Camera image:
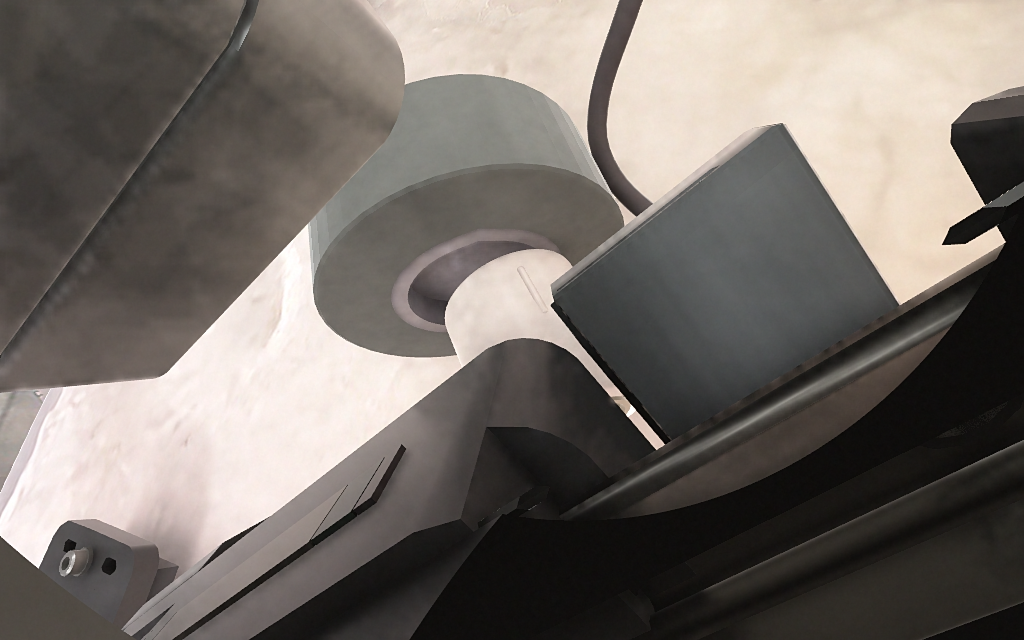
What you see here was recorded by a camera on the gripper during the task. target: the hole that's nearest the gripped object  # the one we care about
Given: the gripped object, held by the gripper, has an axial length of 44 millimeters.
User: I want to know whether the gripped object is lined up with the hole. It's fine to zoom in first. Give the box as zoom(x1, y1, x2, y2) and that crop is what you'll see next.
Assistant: zoom(330, 130, 640, 440)
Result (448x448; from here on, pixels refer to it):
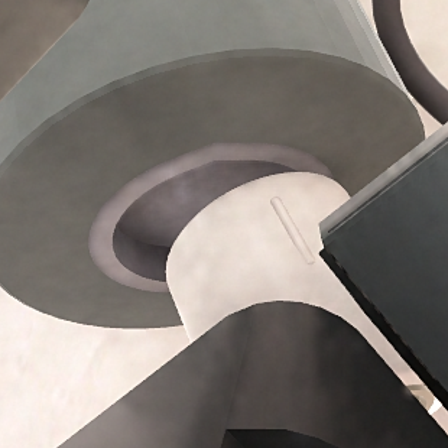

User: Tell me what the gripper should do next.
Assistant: Swing the gripped object's back end 8° left and 6° away from the camera, pivoting on its leading end. Shift the gripped object 7.5 mm left and 1.8 mm towards the camera. Then guide it straight in.
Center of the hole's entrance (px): (217, 229)
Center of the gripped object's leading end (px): (260, 245)
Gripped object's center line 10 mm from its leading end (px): (279, 281)
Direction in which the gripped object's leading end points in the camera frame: [-0.39, -0.76, 0.53]
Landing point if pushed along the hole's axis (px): (253, 223)
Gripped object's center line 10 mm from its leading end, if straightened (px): (273, 286)
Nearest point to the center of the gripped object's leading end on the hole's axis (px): (224, 251)
